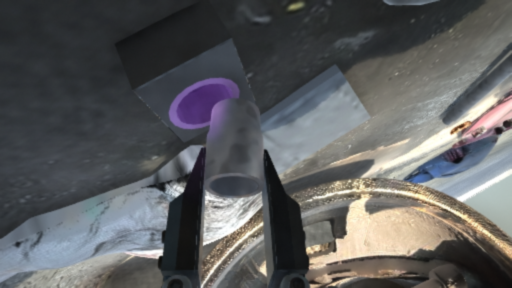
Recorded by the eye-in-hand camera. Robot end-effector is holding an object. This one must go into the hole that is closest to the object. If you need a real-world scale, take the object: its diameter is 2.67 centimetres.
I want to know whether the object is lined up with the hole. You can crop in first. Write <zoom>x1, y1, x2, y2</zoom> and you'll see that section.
<zoom>140, 0, 370, 230</zoom>
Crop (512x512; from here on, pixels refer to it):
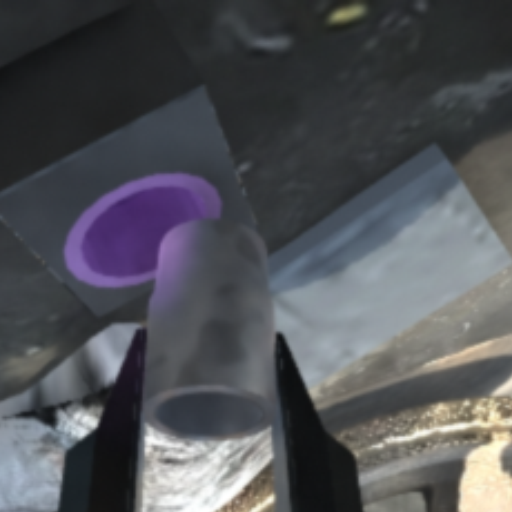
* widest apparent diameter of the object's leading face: 106 px
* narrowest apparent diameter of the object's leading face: 63 px
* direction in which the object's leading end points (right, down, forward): [-0.01, -0.85, 0.52]
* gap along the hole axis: 13.0 mm
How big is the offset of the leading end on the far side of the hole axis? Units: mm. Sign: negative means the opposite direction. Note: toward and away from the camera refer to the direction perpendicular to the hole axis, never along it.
-0.5
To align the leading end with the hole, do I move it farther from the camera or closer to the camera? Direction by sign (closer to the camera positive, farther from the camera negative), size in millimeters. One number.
-0.5
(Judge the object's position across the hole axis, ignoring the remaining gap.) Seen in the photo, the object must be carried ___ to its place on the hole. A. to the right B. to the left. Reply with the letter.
B
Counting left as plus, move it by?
11.8 mm
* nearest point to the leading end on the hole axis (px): [167, 277]
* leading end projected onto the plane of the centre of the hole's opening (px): [190, 209]
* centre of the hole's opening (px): [145, 234]
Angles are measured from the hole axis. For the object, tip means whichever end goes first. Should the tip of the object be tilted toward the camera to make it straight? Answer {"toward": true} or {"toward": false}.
{"toward": true}
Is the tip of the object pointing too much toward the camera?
No
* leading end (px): [213, 251]
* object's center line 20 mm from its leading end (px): [211, 328]
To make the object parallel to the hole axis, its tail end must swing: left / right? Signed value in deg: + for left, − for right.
-24
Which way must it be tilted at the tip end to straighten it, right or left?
left
